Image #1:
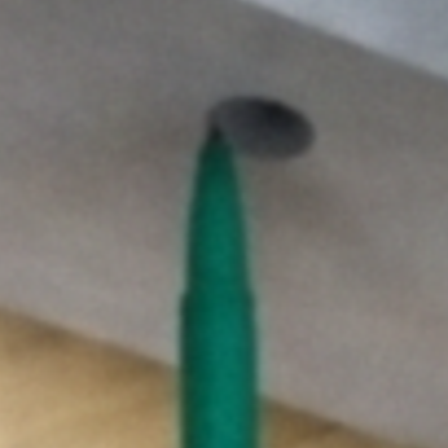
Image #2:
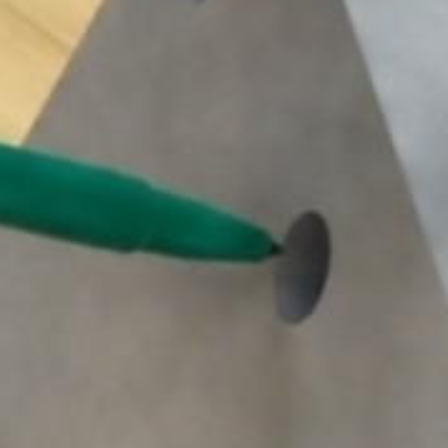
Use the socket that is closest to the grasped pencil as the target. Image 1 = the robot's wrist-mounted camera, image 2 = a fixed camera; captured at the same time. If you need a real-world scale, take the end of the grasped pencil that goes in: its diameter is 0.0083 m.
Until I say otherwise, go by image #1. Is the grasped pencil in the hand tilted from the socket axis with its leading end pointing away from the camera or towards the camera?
Away
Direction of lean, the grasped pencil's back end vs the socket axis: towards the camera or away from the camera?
Towards
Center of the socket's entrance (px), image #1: (259, 129)
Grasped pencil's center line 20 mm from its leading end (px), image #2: (141, 218)
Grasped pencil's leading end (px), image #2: (283, 251)
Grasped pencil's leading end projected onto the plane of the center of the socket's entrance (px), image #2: (284, 252)
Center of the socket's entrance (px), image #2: (301, 268)
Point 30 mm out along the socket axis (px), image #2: (47, 215)
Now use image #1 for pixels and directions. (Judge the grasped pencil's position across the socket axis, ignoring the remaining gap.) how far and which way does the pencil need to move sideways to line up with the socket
5 mm right
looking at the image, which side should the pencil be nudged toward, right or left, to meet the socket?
right
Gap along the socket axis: 0 mm
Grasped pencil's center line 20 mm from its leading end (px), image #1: (217, 287)
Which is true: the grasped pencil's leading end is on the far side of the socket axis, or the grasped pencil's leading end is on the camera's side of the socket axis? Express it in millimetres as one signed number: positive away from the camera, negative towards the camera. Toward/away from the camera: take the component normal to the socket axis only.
1
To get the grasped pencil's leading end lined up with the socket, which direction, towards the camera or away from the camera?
Towards
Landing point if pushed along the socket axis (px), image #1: (215, 123)
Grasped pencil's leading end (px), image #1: (214, 124)
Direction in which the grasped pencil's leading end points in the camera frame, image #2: [0.75, 0.17, 0.64]
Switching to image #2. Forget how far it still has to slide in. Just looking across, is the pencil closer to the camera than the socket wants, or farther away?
farther away
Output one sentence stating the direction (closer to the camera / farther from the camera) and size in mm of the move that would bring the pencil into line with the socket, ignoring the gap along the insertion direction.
Move it 5 mm closer to the camera.
